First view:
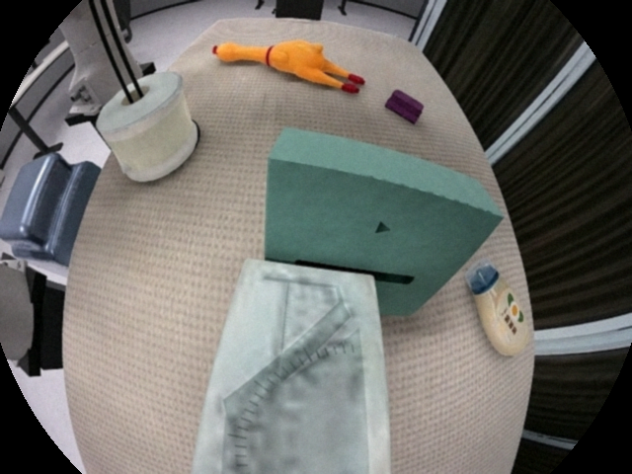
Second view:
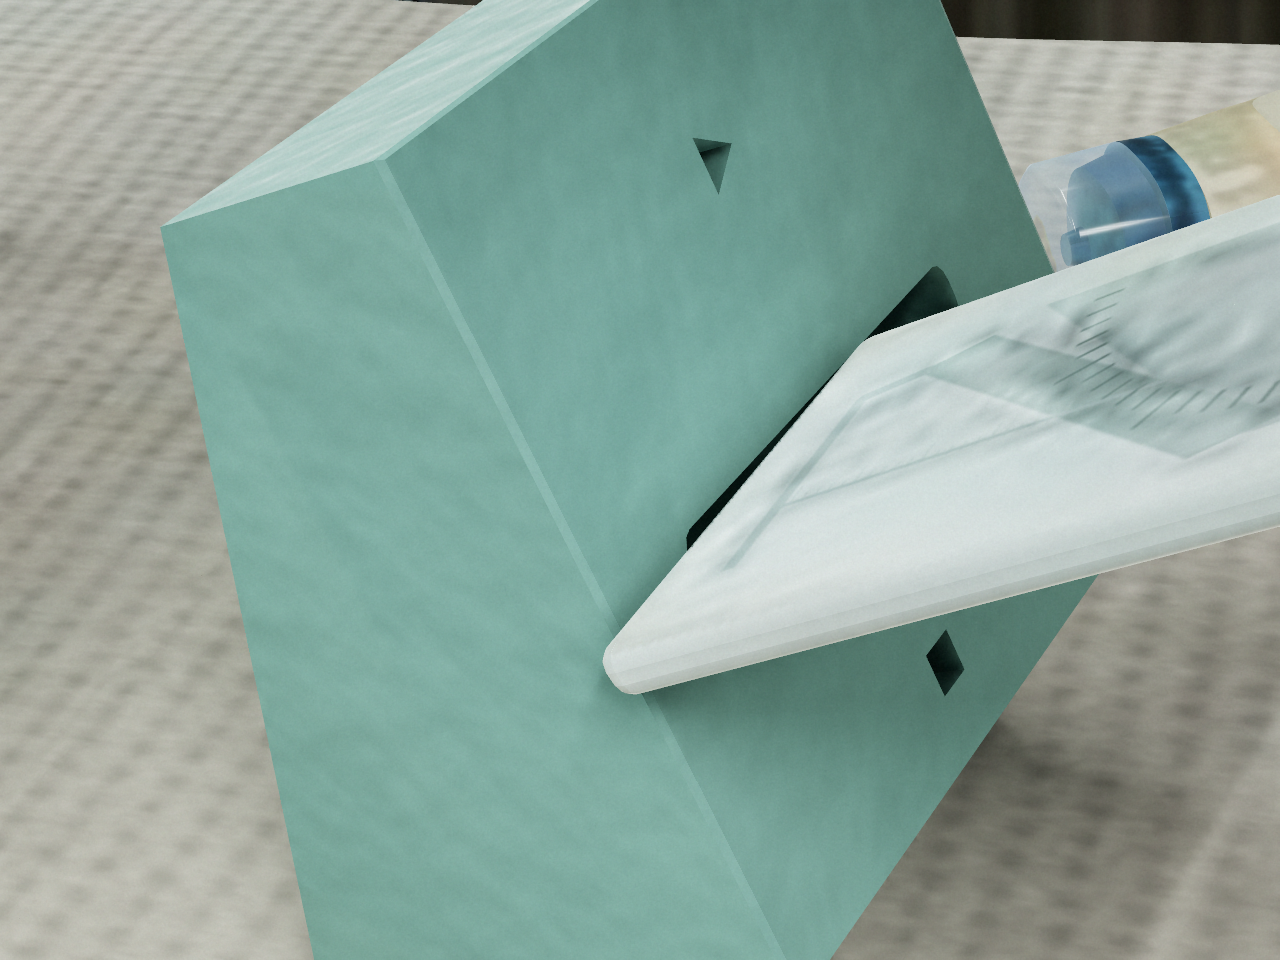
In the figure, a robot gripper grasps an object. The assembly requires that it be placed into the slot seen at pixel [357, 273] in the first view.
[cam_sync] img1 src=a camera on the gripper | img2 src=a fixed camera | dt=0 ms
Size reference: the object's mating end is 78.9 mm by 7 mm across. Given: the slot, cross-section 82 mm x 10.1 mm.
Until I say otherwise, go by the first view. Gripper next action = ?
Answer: Tilt the object's back end 6° further from the camera, pivoting on its leading end. Roll it 2° clockwise, as seen from its back end. Shift the object 29.5 mm to the right and 10.4 mm further from the camera. Then guide it straight in.

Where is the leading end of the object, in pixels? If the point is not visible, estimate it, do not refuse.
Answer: (310, 269)

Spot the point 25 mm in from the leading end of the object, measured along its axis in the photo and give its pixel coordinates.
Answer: (306, 304)

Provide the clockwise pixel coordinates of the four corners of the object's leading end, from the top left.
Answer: (246, 255), (374, 273), (370, 280), (247, 263)

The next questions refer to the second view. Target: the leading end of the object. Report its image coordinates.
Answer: (747, 507)

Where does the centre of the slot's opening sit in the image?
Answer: (833, 419)

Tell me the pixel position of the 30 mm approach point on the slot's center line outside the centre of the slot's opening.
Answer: (1015, 384)

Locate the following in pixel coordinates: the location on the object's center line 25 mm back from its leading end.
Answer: (894, 462)

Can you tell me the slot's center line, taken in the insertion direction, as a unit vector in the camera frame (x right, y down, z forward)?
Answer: [-0.77, 0.14, 0.63]

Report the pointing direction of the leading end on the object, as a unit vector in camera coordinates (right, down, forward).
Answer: [-0.71, 0.23, 0.67]

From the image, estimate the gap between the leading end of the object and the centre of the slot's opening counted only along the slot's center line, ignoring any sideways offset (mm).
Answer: 4.4

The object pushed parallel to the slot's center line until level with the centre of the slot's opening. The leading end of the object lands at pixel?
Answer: (721, 511)

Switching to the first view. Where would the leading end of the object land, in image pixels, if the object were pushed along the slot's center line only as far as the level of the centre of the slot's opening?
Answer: (310, 263)

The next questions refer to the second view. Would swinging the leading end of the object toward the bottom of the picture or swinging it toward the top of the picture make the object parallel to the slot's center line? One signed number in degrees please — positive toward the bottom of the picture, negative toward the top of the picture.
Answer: -5

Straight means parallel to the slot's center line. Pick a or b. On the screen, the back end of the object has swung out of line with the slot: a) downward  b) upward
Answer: b

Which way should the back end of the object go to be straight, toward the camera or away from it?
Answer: Away from the camera, by 3°.

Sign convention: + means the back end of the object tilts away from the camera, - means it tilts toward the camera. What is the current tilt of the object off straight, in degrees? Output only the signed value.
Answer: -3
